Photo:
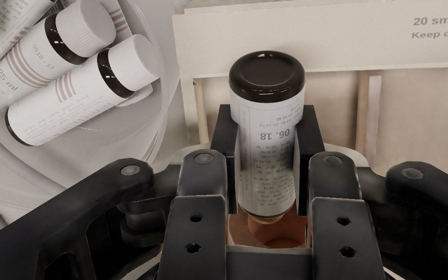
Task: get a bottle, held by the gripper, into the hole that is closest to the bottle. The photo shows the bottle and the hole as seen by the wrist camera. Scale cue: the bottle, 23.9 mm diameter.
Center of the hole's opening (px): (281, 219)
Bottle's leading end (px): (265, 208)
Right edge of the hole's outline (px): (316, 217)
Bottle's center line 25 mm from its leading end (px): (266, 167)
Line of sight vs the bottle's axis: 37 degrees
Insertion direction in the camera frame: [0.12, 0.72, 0.68]
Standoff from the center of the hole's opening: 8 mm
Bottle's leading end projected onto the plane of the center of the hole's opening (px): (266, 219)
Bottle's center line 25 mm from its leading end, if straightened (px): (262, 167)
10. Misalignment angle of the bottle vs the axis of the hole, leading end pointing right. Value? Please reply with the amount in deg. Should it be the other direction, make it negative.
-3
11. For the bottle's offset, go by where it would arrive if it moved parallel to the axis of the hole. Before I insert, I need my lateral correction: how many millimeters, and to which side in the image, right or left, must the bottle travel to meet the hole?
6 mm, right
